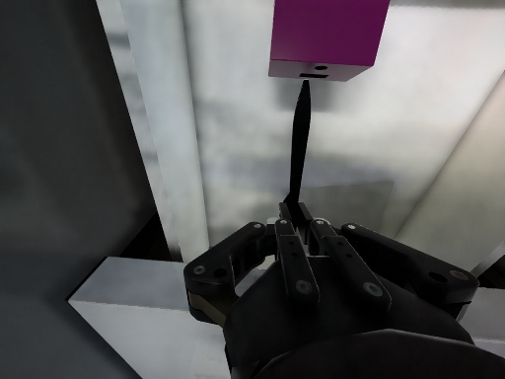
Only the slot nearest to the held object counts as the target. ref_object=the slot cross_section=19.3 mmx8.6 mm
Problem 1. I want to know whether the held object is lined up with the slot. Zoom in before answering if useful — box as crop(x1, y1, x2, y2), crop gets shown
crop(260, 50, 360, 150)
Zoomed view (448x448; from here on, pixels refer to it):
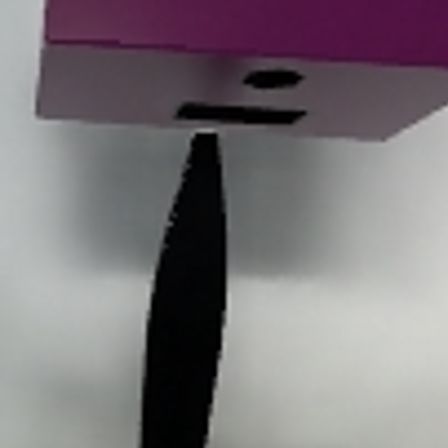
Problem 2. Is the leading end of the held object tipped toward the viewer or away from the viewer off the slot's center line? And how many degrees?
2 degrees toward
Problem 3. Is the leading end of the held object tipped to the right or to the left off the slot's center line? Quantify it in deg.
3 degrees left
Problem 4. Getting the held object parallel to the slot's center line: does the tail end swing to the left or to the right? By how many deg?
3 degrees left
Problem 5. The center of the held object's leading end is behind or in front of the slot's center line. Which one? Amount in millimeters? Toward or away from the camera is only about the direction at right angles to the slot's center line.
Unclear from this view: probably between 3.0 mm in front and 7.0 mm behind. A closer look or another angle would help.
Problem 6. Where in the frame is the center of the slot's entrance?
(238,115)
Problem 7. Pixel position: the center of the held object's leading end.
(205,134)
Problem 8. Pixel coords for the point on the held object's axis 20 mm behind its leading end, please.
(192,268)
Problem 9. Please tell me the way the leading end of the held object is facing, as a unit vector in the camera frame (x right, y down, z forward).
[0.01, -0.94, -0.34]
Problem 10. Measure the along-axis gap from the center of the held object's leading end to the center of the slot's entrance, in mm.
2.2
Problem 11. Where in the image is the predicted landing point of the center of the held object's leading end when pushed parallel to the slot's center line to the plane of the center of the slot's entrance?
(208,118)
